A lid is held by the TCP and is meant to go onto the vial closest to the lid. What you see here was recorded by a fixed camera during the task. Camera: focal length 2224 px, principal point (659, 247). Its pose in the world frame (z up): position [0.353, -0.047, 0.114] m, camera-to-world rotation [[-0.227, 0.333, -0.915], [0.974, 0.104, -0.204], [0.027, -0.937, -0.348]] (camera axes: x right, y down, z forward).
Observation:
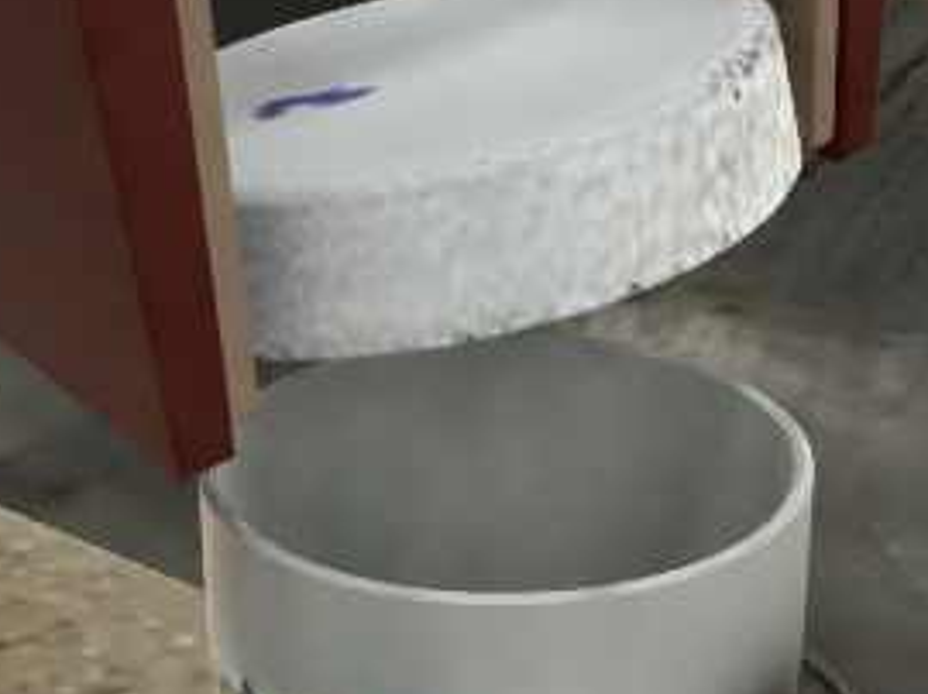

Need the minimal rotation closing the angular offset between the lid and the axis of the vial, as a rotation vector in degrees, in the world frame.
[-11, -3, 0]

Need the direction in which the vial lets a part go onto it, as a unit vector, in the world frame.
[0.00, 0.00, -1.00]

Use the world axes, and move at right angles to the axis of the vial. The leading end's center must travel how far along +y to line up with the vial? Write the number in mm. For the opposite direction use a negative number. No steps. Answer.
3.6

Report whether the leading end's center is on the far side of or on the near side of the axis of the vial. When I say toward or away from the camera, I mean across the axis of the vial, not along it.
Far side

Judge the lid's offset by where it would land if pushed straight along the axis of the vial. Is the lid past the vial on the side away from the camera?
Yes

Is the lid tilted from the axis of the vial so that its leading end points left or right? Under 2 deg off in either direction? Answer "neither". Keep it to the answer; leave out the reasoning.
Right

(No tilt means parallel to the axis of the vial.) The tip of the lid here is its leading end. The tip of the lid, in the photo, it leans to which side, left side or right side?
right
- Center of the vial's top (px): (509, 447)
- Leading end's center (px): (464, 214)
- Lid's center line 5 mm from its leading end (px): (448, 139)
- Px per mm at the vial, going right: 15.7

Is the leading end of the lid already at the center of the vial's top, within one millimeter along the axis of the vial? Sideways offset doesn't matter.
No
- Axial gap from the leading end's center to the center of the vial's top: 14.6 mm
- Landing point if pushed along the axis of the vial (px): (465, 427)
